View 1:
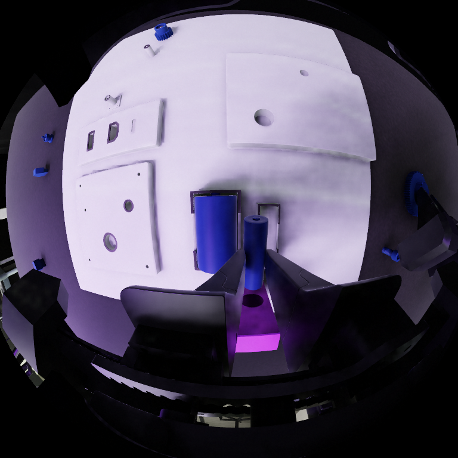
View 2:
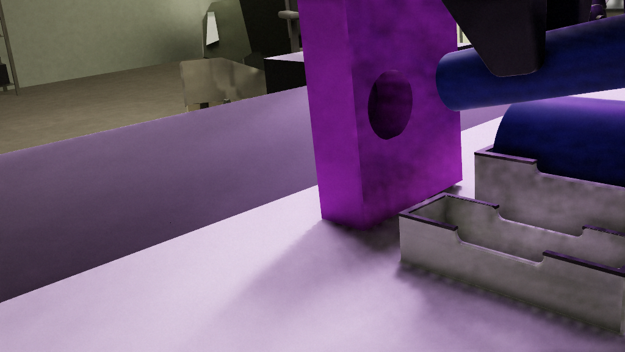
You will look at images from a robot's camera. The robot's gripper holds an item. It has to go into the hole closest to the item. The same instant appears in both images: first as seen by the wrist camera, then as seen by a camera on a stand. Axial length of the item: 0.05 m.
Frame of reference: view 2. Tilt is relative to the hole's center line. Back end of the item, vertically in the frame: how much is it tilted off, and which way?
11.8°, up
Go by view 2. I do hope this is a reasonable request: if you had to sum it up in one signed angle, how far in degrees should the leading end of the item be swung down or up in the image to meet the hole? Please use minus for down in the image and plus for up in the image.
+11.8°
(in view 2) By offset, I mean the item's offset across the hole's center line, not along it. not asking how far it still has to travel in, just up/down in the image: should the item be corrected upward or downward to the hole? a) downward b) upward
a
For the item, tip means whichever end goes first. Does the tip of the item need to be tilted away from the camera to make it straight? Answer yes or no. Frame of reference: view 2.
no
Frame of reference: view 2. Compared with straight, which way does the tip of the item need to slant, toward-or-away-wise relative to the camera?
Toward the camera
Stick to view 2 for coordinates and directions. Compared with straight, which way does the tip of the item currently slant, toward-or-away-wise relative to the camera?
Away from the camera
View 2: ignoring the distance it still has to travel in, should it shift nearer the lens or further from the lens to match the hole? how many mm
further from the lens, 1.2 mm
